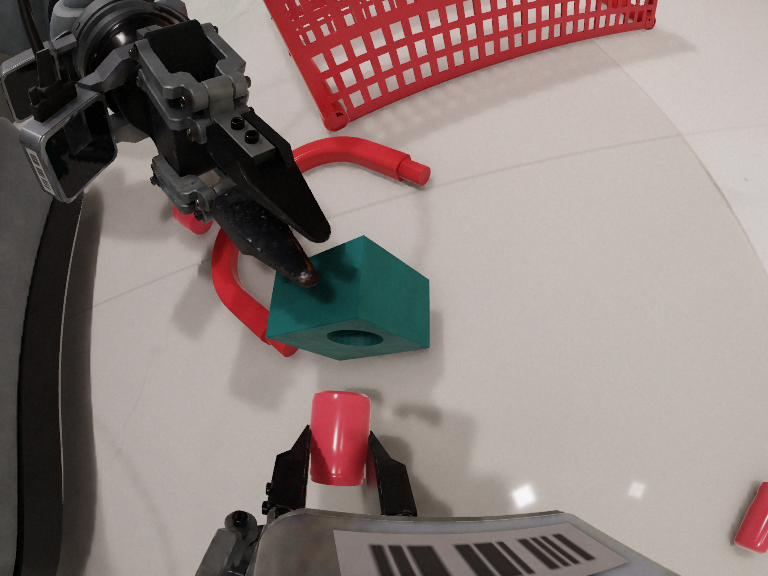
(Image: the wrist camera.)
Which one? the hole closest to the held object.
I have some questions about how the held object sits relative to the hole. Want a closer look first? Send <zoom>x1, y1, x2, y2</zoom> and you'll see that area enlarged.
<zoom>200, 250, 490, 540</zoom>
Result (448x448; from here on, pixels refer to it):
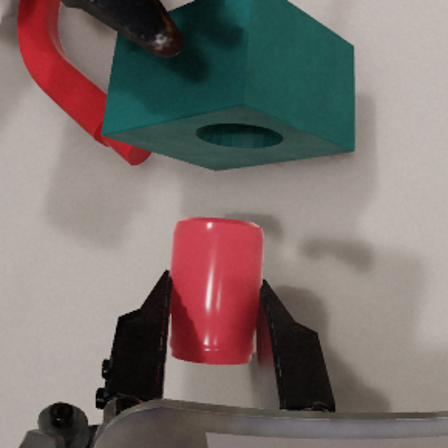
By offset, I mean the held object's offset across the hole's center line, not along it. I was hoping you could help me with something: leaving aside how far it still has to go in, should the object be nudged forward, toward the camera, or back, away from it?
back
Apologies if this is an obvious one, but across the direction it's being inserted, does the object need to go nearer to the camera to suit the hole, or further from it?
further
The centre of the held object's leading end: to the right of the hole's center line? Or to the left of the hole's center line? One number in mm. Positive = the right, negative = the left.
-4.3
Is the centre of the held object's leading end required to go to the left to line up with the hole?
no
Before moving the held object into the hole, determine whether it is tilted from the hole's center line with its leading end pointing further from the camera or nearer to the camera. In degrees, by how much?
nearer, 3°
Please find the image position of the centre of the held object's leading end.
(219, 220)
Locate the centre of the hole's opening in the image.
(239, 136)
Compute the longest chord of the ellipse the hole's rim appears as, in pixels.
89 px
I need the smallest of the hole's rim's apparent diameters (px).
24 px
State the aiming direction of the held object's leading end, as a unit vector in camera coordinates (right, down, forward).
[0.05, -0.93, 0.36]
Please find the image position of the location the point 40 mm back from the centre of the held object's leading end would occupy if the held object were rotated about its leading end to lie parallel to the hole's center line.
(212, 352)
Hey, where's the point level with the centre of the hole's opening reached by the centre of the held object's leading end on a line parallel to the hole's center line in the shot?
(226, 131)
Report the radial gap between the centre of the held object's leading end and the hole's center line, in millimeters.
7.0 mm
